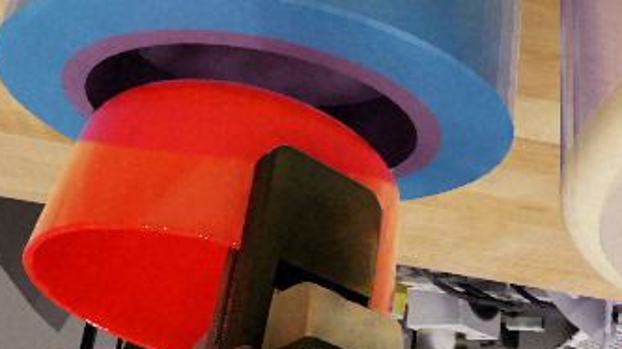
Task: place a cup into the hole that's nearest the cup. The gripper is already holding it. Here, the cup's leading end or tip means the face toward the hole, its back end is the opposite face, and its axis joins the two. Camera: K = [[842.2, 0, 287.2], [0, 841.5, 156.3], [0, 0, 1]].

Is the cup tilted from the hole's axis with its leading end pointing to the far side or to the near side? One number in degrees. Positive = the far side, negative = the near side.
10.1

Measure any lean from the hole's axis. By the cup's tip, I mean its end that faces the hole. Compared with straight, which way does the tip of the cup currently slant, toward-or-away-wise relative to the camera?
Away from the camera

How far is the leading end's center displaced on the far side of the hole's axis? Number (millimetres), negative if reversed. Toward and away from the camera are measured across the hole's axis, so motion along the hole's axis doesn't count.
3

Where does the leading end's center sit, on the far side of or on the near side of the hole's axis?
far side
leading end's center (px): (245, 163)
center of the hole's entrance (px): (250, 124)
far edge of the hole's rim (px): (241, 174)
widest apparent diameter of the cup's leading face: 297 px
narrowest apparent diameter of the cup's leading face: 145 px
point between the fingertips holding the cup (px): (309, 187)
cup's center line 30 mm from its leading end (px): (210, 290)
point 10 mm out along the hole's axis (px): (243, 167)
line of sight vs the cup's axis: 61.1°
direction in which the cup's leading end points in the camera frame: [0.20, -0.84, 0.50]
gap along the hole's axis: 8 mm
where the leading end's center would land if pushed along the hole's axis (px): (251, 129)
